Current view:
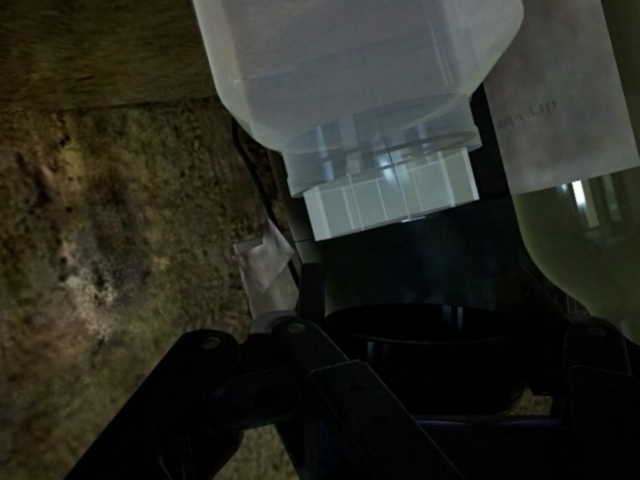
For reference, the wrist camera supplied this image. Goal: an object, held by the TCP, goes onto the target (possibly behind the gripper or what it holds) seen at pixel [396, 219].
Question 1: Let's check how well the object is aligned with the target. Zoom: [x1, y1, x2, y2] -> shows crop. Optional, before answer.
[240, 120, 600, 480]
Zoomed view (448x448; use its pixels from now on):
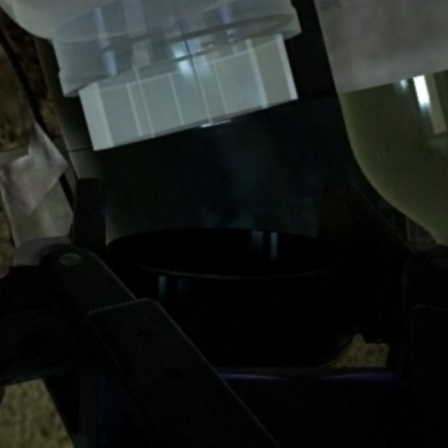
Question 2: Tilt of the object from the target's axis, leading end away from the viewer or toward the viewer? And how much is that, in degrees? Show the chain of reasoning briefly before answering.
Leading end at x=224, y=248
10 mm back along its center line: x=224, y=292
If it were straight, that would be at x=235, y=291
The difference has a component of 0.0 px toward the viewer
At about 1.22 px/mm, that's 0.0 / 1.22 = 0.0 mm
Its back end leans asin(0.0 / 10) = 0° that way
Answer: 0°
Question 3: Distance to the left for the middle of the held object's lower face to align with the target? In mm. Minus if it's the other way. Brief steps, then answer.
Leading end at x=224, y=248, target at x=195, y=124
Gap along the axis ≈ 28.7 mm
Pushed straight on, it lands at x=192, y=125
Its miss has a component of 2.6 px to the left
Scale that way ≈ 4.39 px/mm
Offset = 2.6 / 4.39 = 0.6 mm
Answer: -0.6
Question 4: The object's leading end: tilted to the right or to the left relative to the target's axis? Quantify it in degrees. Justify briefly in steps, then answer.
Leading end at x=224, y=248
10 mm back along its center line: x=224, y=292
If it were straight, that would be at x=235, y=291
The difference has a component of 11.1 px to the left
At about 4.46 px/mm, that's 11.1 / 4.46 = 2.5 mm
Its back end leans asin(2.5 / 10) = 14° that way, so its leading end points to the right
Answer: 14° right
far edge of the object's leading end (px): x=219, y=227
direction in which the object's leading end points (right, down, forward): [-0.01, -1.00, -0.06]
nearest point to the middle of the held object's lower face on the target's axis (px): x=225, y=241
